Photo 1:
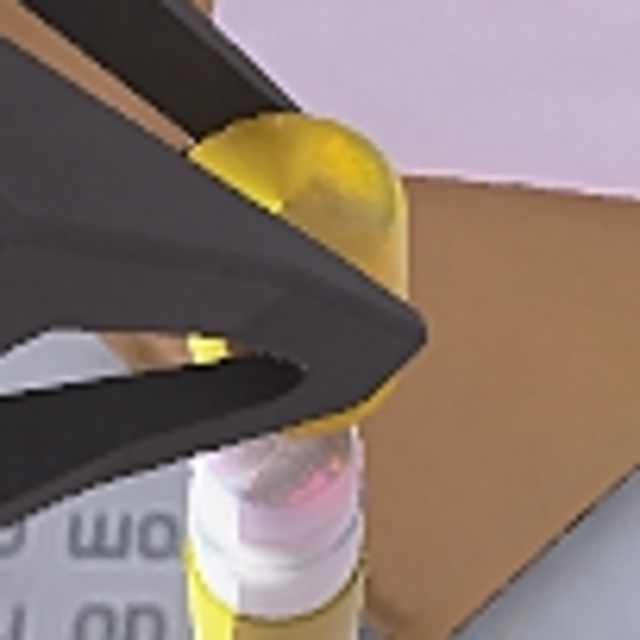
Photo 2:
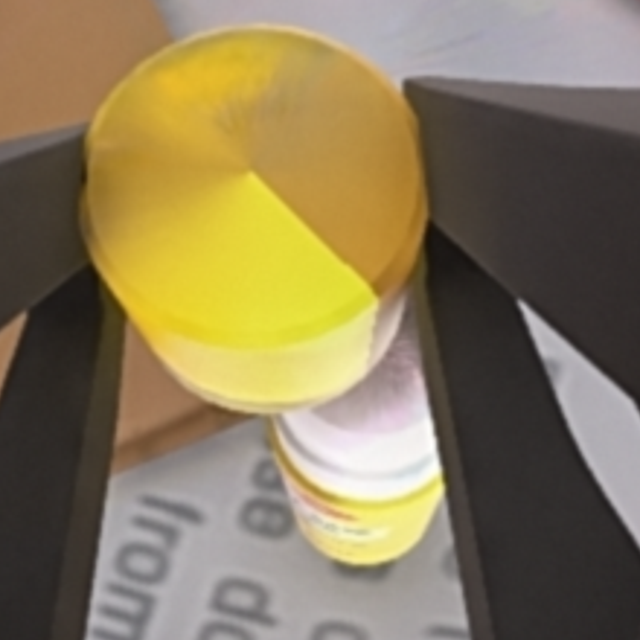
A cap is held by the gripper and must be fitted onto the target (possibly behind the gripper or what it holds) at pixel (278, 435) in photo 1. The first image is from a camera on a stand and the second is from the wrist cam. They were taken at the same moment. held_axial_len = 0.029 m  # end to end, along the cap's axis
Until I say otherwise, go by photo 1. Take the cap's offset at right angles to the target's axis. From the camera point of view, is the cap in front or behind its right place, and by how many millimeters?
Behind, 10.7 mm
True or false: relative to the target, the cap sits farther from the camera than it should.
True
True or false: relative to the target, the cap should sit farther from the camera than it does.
False
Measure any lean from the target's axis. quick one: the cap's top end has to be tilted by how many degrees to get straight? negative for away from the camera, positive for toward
-3°
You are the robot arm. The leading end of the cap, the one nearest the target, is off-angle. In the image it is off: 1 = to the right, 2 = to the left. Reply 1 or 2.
1
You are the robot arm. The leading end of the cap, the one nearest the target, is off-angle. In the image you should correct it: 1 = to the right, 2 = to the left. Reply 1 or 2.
2
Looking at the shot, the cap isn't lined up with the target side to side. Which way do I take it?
Left
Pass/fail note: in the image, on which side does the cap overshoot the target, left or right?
Right
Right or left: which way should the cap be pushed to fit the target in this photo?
It should be pushed to the left.
